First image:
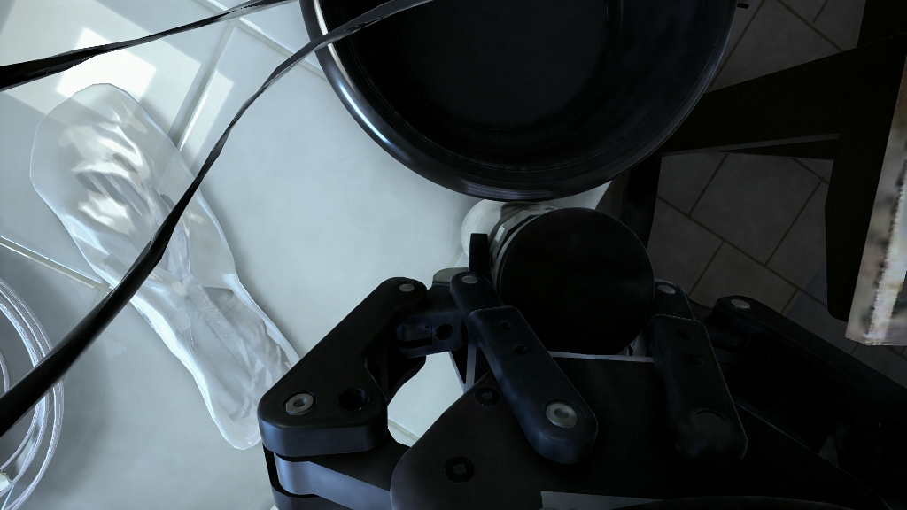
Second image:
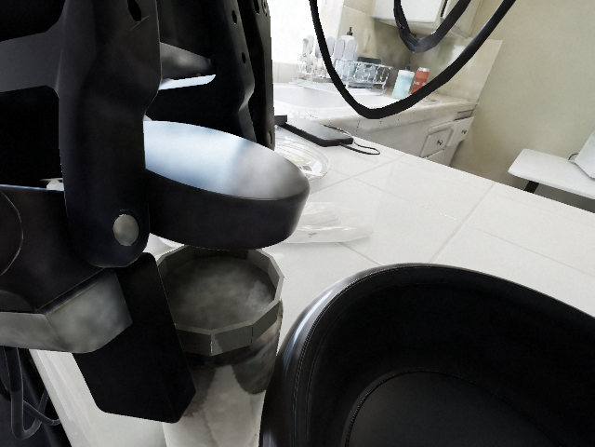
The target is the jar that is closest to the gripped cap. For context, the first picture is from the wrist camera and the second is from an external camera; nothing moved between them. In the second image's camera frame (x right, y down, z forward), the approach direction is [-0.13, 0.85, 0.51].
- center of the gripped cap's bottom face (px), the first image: (565, 284)
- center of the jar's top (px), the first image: (544, 262)
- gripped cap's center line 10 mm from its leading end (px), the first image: (575, 286)
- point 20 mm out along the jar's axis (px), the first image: (564, 274)
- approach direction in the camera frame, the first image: [-0.10, -0.18, 0.98]
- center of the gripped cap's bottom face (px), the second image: (211, 196)
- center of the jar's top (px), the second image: (217, 277)
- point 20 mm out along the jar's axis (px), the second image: (216, 216)
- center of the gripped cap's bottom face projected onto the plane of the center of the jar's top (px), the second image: (212, 272)
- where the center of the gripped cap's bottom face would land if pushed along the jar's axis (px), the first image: (541, 267)
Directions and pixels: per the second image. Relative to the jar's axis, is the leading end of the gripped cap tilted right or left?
left
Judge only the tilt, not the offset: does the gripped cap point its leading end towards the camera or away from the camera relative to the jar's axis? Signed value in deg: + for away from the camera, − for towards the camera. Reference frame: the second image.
0
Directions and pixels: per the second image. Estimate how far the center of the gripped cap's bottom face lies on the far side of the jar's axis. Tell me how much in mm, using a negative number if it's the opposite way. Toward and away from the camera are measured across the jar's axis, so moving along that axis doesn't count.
+2.0
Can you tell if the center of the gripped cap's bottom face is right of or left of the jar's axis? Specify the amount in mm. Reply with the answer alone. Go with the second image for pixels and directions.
left, 1.2 mm
